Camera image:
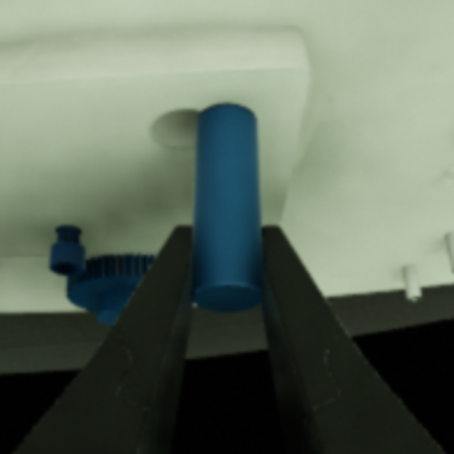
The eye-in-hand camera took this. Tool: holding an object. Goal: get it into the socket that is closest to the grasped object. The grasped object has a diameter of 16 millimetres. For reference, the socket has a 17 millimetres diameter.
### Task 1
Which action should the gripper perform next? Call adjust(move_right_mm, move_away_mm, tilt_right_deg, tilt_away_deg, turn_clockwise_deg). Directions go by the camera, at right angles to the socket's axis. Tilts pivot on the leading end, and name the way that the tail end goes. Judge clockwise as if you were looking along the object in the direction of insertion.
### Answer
adjust(-11.0, 3.9, 4, 5, 0)
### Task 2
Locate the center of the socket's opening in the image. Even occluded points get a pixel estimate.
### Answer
[185, 129]
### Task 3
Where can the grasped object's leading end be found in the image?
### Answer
[226, 121]
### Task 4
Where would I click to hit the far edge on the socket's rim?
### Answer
[187, 146]
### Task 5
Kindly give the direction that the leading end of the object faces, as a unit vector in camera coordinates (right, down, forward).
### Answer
[-0.03, -0.81, 0.59]
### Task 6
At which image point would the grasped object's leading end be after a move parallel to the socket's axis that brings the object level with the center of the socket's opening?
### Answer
[226, 118]
